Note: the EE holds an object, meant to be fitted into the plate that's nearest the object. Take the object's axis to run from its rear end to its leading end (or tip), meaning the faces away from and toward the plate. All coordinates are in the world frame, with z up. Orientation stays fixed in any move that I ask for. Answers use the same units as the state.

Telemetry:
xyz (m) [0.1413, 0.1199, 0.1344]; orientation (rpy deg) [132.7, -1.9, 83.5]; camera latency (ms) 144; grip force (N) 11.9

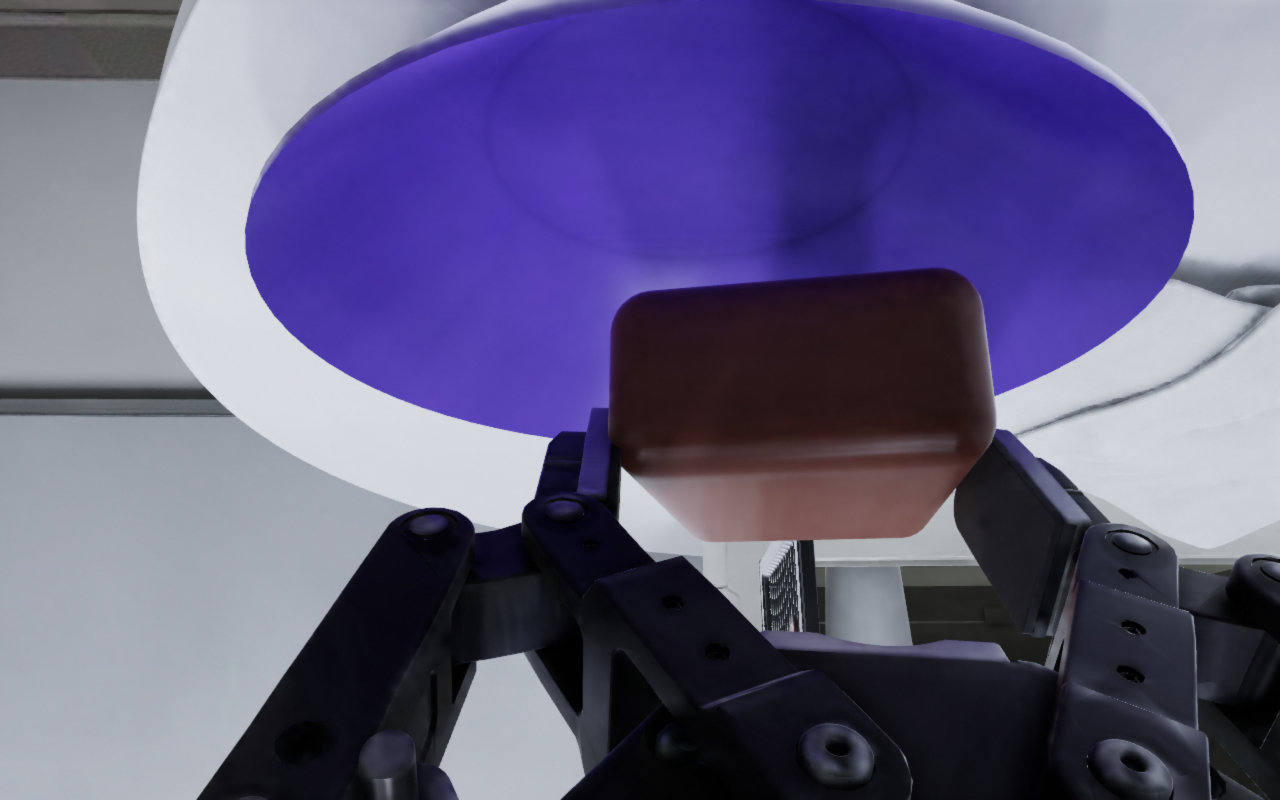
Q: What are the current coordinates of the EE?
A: [0.1413, 0.1199, 0.1344]
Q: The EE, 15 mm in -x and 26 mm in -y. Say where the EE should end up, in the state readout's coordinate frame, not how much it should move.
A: [0.1263, 0.0939, 0.1344]
